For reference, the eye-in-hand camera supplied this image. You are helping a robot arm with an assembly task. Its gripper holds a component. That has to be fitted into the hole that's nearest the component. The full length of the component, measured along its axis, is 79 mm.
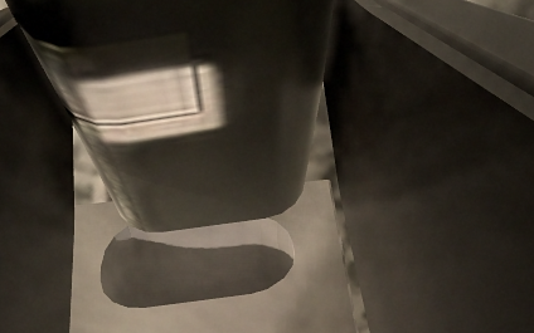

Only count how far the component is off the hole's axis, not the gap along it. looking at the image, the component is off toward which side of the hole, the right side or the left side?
the right side
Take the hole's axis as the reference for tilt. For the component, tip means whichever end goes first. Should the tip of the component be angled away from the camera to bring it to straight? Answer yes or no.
no
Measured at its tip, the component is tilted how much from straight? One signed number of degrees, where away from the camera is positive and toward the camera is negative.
+23°
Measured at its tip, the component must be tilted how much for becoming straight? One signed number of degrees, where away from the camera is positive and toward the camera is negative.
-23°
